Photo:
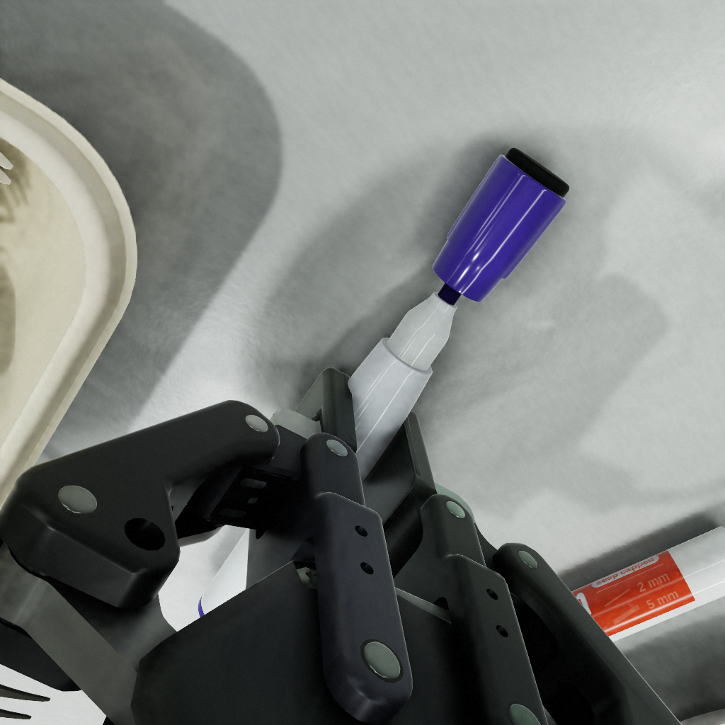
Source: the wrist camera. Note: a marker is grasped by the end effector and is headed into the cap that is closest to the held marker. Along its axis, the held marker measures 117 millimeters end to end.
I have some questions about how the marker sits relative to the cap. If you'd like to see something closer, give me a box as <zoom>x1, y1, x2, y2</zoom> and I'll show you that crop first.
<zoom>360, 260, 500, 400</zoom>
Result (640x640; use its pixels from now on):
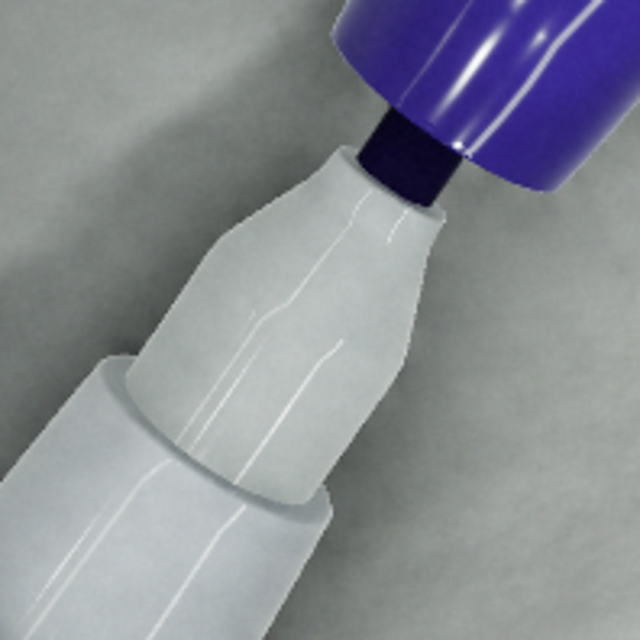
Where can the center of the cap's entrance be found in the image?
(445,109)
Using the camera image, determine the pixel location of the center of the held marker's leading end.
(440,110)
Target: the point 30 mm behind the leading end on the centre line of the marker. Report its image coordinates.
(131,559)
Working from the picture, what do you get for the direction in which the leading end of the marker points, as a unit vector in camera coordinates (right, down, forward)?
[0.53, -0.79, -0.32]
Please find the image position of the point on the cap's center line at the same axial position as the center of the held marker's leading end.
(443,112)
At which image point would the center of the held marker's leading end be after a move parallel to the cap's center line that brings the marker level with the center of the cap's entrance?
(442,107)
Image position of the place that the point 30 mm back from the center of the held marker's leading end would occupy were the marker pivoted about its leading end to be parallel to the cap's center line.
(124,548)
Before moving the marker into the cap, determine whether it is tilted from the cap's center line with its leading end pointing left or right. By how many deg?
Left, 1°
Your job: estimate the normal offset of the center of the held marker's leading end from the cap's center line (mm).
0.2 mm
